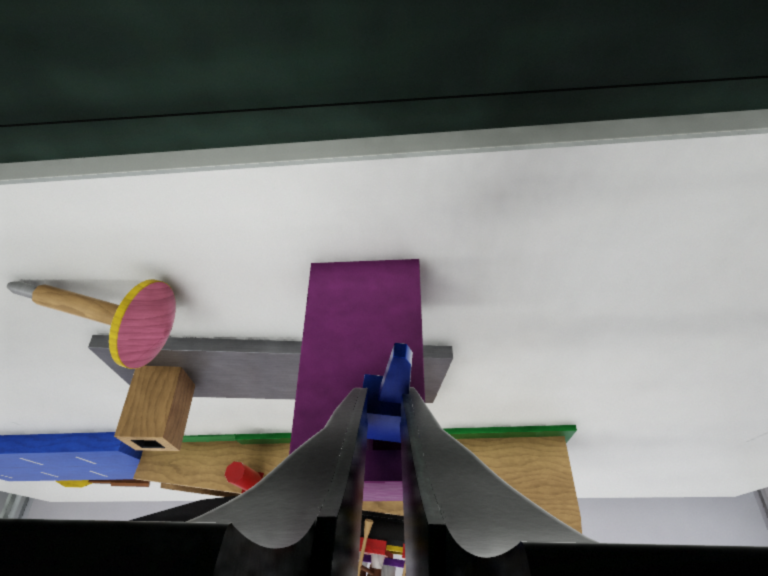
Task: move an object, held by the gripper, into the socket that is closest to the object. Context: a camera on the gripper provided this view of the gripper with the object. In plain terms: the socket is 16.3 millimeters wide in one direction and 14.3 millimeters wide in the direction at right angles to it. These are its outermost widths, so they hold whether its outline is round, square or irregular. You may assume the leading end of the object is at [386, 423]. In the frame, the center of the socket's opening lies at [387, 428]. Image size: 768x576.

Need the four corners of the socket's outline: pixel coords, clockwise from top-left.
[364, 408], [410, 407], [411, 449], [363, 450]
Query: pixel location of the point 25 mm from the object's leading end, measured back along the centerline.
[385, 397]
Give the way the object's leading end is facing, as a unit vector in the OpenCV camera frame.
[0.02, 0.55, 0.83]
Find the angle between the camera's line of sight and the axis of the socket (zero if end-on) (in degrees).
16
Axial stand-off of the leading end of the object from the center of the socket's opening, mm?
0.7 mm
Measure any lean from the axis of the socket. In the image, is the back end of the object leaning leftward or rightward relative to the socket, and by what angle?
Rightward, 4°
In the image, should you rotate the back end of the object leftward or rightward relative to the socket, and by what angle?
Leftward, 4°
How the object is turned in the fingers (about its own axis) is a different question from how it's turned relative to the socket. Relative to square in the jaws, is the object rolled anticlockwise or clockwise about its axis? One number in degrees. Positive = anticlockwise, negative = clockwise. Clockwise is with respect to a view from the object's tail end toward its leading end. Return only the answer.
-6
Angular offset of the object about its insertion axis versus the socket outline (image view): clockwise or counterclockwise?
clockwise
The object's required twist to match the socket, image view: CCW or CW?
CCW
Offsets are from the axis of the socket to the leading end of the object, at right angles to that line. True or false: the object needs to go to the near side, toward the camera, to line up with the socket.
True
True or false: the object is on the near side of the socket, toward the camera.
False
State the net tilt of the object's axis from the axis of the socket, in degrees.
4
